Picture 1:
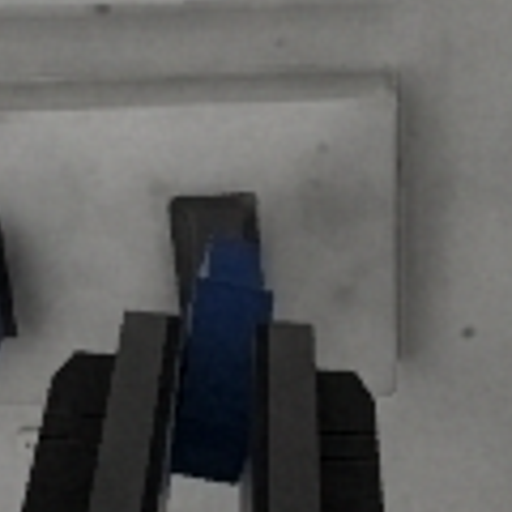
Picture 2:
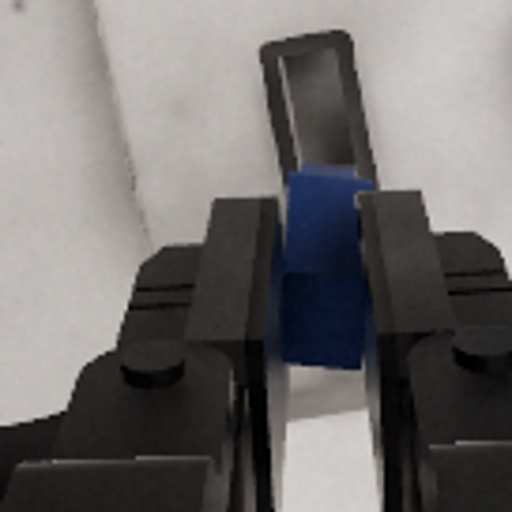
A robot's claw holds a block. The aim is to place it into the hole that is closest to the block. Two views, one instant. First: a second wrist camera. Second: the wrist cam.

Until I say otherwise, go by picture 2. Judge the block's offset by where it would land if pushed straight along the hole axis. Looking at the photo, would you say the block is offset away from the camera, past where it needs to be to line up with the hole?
Yes
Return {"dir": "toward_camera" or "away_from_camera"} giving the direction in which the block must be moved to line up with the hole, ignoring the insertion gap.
{"dir": "toward_camera"}
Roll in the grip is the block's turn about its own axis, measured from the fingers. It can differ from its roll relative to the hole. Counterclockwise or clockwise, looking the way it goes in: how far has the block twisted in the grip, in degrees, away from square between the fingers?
clockwise, 9 degrees
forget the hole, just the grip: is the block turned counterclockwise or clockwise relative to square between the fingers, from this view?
clockwise
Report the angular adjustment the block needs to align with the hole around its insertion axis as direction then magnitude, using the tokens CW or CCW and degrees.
CCW 16
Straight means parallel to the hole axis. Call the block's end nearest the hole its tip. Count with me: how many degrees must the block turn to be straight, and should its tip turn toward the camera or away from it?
5 degrees, toward the camera.
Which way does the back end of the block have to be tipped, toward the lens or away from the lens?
Away from the lens
